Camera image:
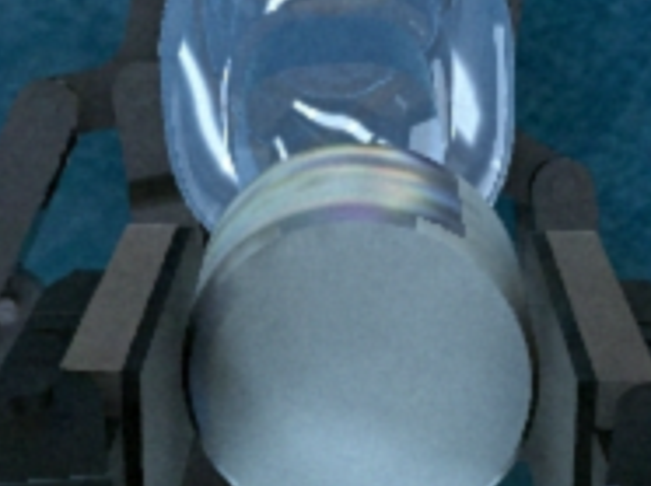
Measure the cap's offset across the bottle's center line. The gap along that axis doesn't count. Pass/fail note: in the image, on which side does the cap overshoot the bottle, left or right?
Right

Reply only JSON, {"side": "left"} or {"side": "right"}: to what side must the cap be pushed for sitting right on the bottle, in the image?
{"side": "left"}

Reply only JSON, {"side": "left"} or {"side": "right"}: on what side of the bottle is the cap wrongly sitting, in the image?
{"side": "right"}

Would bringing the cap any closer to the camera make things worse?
No

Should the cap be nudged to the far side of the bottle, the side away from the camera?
No

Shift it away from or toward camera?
Toward
